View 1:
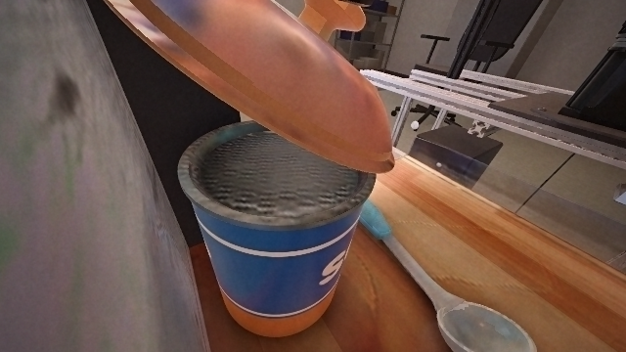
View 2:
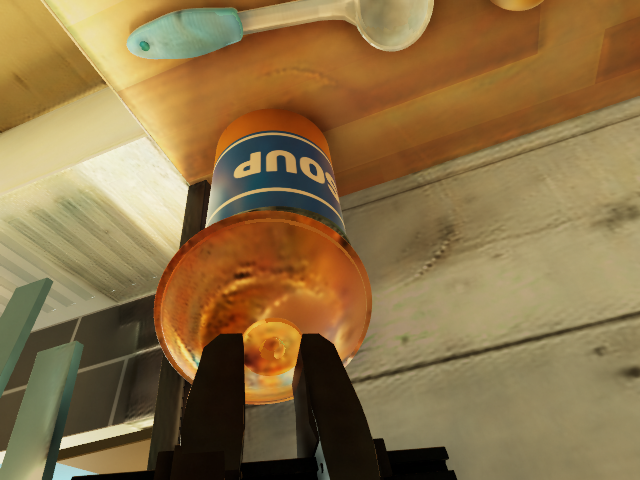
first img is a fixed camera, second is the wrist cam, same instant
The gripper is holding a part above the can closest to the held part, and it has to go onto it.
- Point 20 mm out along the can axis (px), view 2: (278, 304)
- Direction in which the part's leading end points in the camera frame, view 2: [-0.18, -0.31, 0.93]
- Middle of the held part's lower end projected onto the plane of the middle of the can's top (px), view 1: (285, 147)
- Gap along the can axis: 24.9 mm
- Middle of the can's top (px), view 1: (284, 153)
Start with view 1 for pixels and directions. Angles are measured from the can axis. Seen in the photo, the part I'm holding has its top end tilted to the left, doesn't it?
No
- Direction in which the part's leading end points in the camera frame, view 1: [-0.56, 0.69, 0.46]
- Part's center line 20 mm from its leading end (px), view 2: (271, 343)
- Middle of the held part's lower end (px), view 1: (287, 76)
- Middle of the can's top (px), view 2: (277, 266)
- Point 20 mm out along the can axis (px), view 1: (285, 96)
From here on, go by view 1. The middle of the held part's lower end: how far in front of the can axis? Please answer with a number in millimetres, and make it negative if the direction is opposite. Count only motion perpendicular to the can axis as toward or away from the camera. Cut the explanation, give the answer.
-4.2
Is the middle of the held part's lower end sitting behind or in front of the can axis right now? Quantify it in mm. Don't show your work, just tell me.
Behind, 4.2 mm
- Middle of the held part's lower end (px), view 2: (268, 314)
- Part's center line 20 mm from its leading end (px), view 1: (325, 8)
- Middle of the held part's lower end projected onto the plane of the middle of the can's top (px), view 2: (267, 265)
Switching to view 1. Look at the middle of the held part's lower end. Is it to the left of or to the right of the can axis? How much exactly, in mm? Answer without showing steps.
Right, 0.4 mm
